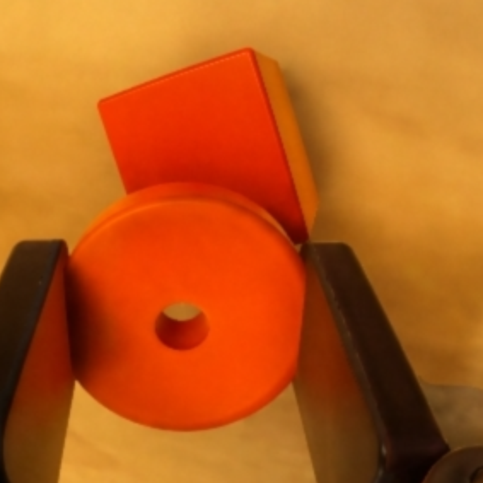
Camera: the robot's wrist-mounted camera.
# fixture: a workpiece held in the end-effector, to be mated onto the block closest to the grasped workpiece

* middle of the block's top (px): [199, 168]
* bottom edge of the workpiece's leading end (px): [186, 398]
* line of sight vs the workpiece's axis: 24°
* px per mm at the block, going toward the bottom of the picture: 6.1
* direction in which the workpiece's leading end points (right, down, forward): [-0.04, -0.38, 0.92]
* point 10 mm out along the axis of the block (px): [181, 178]
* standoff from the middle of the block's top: 0.0095 m
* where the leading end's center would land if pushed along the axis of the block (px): [200, 278]

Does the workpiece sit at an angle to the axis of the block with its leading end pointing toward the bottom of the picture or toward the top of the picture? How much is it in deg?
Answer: up, 2°

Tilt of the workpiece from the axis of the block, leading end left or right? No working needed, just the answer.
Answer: left

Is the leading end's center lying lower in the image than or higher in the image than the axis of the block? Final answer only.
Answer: lower

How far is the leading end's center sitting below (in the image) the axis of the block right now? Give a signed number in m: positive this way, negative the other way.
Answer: 0.0187

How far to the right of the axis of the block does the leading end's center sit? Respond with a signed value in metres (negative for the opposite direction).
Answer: 0.0002
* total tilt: 17°
